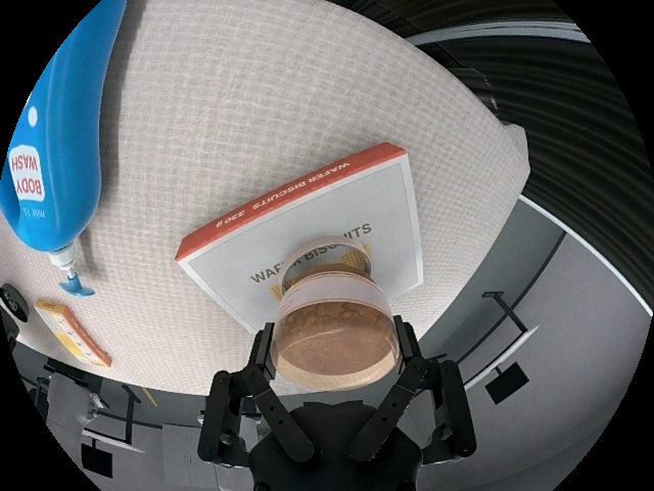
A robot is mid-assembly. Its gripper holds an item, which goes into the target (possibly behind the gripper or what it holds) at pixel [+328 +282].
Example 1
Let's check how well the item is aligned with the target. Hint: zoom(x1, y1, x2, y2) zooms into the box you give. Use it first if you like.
zoom(210, 190, 440, 420)
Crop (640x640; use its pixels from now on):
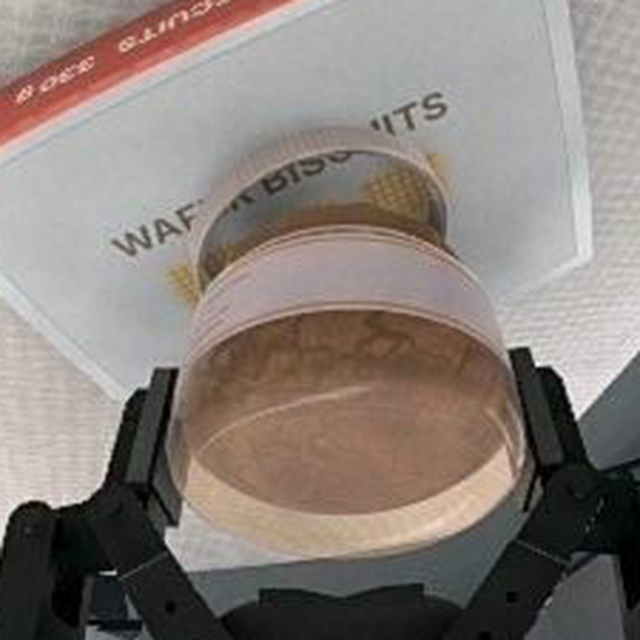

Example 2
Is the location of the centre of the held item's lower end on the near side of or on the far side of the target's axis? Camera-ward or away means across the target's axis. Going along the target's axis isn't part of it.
far side

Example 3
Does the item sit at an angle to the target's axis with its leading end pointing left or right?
right

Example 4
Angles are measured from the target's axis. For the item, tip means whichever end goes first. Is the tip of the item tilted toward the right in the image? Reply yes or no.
yes

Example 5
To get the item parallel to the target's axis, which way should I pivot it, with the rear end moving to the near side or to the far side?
far side
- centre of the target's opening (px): (327, 256)
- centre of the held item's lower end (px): (342, 309)
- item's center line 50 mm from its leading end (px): (345, 449)
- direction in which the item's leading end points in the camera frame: [0.01, -0.48, 0.88]
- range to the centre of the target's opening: 19.9 cm
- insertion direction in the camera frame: [-0.27, -0.57, 0.78]
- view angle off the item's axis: 43 degrees
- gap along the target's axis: 18.6 mm
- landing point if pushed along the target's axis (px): (325, 265)
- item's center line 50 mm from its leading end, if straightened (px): (400, 454)
